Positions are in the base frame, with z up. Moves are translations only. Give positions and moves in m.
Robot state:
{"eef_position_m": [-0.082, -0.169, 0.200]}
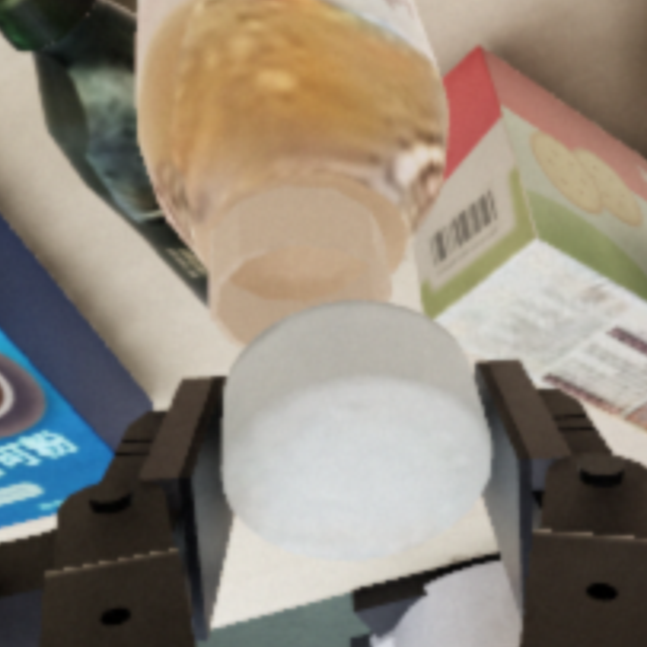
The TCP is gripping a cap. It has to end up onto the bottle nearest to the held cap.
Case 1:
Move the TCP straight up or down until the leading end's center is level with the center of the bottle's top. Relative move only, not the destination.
[0.000, 0.000, -0.026]

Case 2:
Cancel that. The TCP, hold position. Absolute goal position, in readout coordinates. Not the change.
[-0.082, -0.169, 0.200]
